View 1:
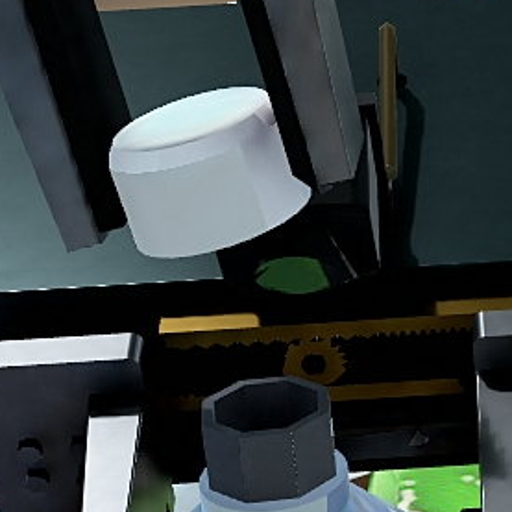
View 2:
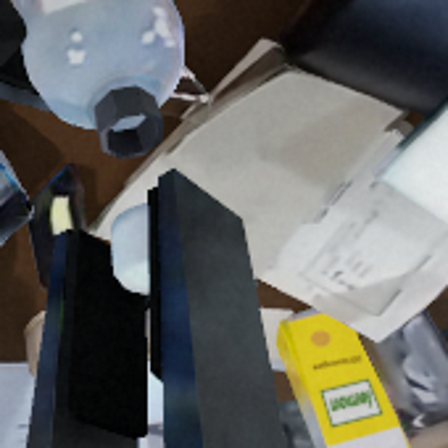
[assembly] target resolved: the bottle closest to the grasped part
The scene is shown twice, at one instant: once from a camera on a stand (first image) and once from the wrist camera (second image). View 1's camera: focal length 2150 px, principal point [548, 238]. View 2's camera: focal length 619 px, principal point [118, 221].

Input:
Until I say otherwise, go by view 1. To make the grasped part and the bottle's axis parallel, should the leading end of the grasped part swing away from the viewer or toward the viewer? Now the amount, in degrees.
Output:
Away, 3°
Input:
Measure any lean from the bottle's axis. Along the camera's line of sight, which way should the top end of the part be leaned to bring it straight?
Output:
Toward the camera
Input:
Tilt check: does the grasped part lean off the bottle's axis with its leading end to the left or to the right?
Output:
Right
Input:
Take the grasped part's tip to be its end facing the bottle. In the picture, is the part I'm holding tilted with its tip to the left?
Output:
No
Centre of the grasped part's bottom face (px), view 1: [224, 216]
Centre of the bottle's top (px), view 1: [265, 405]
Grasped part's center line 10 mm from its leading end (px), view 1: [198, 141]
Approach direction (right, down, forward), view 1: [0.05, 0.92, 0.39]
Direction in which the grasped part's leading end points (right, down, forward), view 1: [0.26, 0.89, 0.37]
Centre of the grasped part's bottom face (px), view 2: [158, 225]
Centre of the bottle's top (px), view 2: [133, 136]
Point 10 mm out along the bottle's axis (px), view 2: [142, 165]
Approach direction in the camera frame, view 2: [-0.22, -0.78, 0.59]
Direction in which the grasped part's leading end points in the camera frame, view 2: [-0.06, -0.87, 0.50]
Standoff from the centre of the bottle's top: 27 mm
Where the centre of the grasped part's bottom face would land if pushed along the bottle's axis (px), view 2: [131, 143]
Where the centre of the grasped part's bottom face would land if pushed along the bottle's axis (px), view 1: [248, 412]
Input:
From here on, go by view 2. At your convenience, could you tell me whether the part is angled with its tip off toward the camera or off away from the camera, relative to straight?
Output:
Toward
